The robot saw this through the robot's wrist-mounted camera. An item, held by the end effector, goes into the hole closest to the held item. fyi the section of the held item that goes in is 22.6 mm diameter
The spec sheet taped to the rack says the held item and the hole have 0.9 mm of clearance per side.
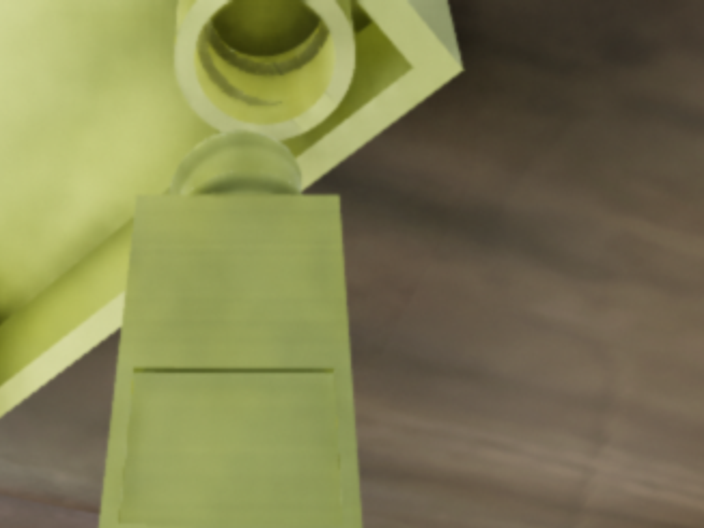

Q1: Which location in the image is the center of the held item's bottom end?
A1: [241, 179]
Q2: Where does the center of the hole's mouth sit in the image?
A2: [264, 61]
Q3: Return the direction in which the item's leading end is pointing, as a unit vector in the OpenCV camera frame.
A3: [0.01, -0.77, 0.64]
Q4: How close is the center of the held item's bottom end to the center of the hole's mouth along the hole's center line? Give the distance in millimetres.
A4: 22.3 mm
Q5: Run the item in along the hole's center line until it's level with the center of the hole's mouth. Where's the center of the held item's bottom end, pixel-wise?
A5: [241, 108]
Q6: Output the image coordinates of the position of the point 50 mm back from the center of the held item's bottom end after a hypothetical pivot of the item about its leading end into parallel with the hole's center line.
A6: [241, 384]
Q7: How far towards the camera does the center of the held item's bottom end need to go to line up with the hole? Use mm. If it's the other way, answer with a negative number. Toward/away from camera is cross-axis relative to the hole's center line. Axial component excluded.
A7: +9.1
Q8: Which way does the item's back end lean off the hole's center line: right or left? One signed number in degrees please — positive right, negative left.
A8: -1
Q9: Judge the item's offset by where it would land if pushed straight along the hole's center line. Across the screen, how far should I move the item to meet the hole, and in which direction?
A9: 4.3 mm to the right
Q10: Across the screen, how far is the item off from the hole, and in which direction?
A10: 4.3 mm to the left
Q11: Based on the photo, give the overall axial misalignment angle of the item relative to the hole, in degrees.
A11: 1°
